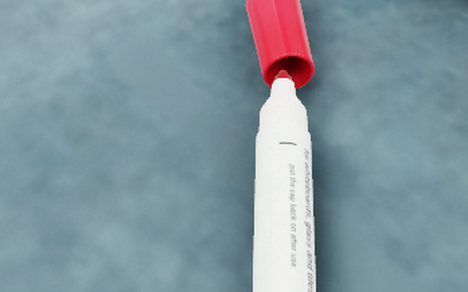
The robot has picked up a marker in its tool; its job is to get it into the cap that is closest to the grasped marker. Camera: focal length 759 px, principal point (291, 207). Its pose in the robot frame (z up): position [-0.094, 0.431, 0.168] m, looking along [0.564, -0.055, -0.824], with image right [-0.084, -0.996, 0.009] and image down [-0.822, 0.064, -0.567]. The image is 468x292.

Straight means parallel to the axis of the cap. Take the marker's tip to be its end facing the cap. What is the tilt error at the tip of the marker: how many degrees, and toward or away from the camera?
4° away from the camera
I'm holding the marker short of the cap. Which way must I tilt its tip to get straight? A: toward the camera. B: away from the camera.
A
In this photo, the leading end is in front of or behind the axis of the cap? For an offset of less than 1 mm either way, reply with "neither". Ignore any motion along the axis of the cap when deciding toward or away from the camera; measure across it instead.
in front
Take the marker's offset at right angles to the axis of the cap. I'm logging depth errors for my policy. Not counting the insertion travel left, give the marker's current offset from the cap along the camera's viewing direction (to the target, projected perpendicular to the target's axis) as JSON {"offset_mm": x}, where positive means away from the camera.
{"offset_mm": -2.7}
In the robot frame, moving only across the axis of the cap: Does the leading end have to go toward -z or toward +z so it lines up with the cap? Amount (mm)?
2.4 mm -z
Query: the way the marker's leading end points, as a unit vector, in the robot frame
[1.00, -0.07, -0.05]
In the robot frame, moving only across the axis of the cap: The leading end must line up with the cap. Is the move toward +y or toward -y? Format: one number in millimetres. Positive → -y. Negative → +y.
1.9
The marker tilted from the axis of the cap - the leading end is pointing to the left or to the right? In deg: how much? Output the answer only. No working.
8° right
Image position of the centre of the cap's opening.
(288, 73)
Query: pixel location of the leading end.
(283, 71)
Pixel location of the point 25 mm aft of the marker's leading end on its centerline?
(283, 136)
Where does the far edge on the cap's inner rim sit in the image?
(292, 88)
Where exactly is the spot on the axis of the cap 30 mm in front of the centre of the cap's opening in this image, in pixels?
(307, 153)
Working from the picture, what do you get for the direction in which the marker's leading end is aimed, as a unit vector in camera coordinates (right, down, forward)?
[-0.01, -0.80, 0.61]
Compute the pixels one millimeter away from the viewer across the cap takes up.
2.4
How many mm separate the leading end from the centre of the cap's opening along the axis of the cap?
1.4 mm
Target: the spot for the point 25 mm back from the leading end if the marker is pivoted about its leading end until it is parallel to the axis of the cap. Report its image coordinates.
(298, 138)
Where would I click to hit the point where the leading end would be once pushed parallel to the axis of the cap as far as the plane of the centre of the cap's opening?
(282, 68)
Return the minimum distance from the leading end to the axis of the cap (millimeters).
3.1
